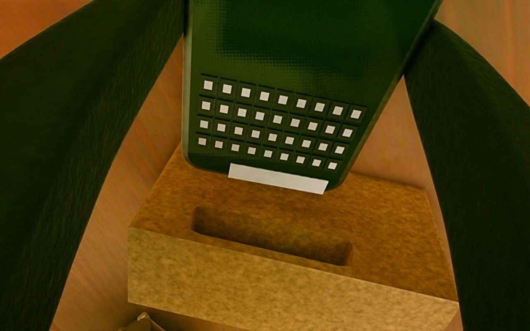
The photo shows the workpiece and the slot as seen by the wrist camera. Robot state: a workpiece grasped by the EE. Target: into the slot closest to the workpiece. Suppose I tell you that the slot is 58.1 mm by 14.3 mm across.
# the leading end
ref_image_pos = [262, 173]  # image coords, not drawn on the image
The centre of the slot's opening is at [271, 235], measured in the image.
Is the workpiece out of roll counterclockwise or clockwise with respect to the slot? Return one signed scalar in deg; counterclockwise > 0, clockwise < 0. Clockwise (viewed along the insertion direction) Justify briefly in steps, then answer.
Across its leading end, its midline runs from [195, 161] to [328, 184]
Matched to the slot, that would run from [196, 157] to [328, 188]
So it's rolled about 5° counterclockwise
Final answer: +5
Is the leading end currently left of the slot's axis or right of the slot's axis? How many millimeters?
8.2 mm left
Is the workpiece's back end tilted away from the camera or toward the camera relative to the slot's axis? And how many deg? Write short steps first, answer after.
If it were straight, the workpiece would be seen about 55° from end-on
It's seen about 43° from end-on
Its back end leans 55 - 43 = 12° toward the camera, so its leading end points away from the camera
Final answer: 12 deg toward
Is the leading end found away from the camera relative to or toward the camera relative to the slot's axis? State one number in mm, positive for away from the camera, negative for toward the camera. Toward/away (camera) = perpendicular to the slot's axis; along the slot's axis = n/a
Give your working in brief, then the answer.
Leading end at [262, 173], slot at [271, 235]
Gap along the axis ≈ 16.0 mm
Pushed straight in, it lands at [255, 207]
Its miss has a component of 22.9 px away from the camera
Scale that way ≈ 1.84 px/mm
Offset = 22.9 / 1.84 = 12.4 mm
Final answer: +12.4
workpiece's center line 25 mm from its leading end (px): [275, 119]
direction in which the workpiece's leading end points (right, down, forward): [-0.16, 0.67, 0.72]
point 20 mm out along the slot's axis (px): [283, 190]
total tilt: 13 deg
